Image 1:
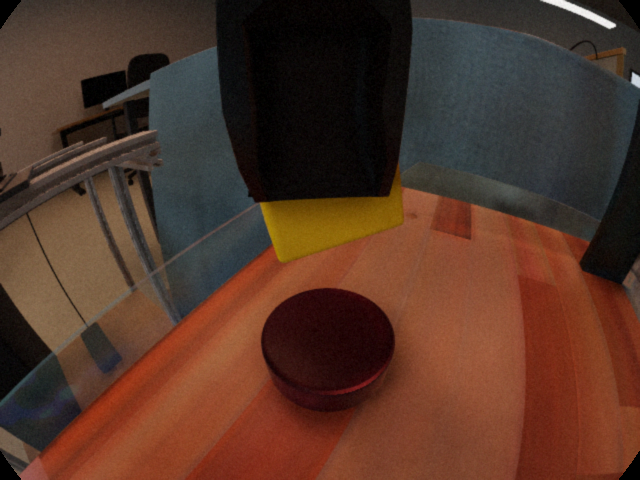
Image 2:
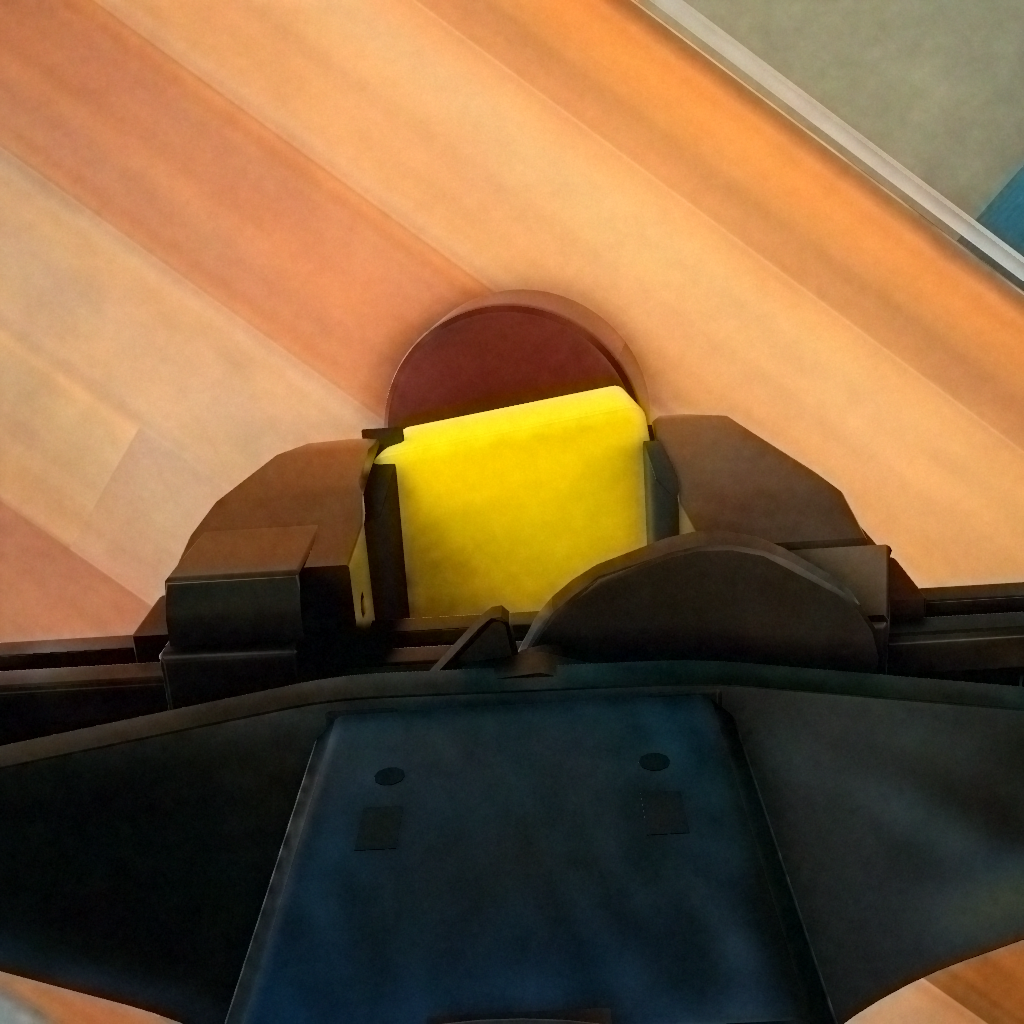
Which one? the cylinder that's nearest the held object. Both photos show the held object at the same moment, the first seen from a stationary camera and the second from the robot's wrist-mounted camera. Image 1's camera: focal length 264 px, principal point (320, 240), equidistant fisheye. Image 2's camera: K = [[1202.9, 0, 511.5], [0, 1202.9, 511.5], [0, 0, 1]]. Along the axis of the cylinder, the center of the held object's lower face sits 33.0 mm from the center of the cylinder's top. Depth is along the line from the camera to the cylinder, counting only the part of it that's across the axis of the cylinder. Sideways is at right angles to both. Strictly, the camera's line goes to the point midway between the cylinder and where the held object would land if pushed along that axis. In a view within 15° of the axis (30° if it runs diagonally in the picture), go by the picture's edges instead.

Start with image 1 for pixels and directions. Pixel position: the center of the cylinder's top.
(328, 331)
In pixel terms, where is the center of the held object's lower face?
(325, 223)
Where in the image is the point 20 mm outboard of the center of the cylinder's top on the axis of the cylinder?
(329, 284)
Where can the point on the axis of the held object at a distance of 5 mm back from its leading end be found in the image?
(322, 204)
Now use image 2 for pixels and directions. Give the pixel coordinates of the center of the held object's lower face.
(532, 513)
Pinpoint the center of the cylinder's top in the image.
(510, 438)
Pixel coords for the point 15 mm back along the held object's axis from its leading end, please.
(532, 535)
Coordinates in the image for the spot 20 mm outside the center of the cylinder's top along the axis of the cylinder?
(485, 477)
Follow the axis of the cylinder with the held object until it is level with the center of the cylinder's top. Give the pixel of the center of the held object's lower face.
(565, 442)
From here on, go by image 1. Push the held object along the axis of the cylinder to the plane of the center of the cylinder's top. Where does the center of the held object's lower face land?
(325, 310)
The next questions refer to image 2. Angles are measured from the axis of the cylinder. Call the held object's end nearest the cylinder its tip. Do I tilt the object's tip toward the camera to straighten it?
Yes.
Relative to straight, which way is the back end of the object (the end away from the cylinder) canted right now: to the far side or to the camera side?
Camera side
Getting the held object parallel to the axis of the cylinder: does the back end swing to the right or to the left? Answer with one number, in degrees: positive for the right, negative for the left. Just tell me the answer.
-3
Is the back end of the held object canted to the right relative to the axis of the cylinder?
yes
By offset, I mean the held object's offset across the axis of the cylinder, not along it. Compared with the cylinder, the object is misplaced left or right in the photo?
Right
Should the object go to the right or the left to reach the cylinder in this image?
The left
